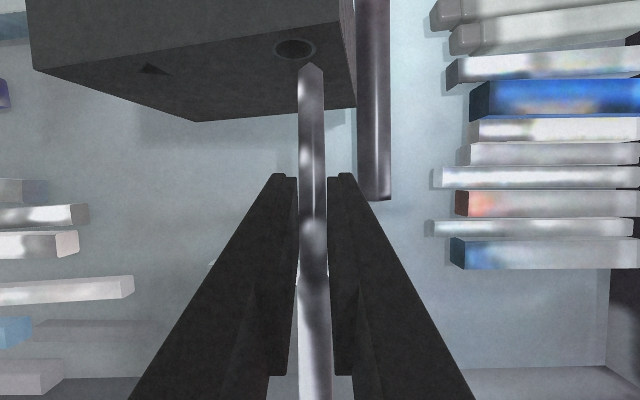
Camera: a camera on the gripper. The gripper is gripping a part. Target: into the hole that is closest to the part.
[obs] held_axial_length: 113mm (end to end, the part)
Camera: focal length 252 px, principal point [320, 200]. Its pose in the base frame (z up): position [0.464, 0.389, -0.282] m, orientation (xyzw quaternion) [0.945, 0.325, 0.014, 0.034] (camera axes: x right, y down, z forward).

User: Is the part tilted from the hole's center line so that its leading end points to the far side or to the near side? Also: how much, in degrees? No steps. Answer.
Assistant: far side, 7 deg
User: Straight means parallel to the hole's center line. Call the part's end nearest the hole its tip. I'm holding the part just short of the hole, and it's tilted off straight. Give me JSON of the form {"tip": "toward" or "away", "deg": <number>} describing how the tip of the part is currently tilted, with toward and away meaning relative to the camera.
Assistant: {"tip": "away", "deg": 7}
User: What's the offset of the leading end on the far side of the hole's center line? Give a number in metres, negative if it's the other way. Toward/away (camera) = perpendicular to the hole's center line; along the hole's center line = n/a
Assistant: 0.0005
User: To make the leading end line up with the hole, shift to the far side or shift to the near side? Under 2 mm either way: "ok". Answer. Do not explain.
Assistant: ok
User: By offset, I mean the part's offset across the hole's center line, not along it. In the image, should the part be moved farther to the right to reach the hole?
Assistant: No
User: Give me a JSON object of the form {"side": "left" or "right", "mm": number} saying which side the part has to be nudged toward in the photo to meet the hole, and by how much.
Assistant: {"side": "left", "mm": 4.9}
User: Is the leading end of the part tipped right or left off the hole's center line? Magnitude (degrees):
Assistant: right, 1 deg
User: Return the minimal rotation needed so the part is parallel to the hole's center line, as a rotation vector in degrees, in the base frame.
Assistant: [6, 5, 1]
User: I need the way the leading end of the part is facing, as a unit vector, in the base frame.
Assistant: [-0.62, 0.77, -0.13]
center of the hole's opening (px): [293, 49]
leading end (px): [310, 63]
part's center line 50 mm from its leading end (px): [312, 222]
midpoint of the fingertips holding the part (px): [312, 210]
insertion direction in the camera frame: [-0.03, -1.00, -0.07]
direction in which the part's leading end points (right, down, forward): [-0.02, -1.00, 0.05]
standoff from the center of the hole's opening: 0.0038 m
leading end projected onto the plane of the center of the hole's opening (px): [309, 50]
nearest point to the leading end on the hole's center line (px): [294, 62]
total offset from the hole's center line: 0.0049 m
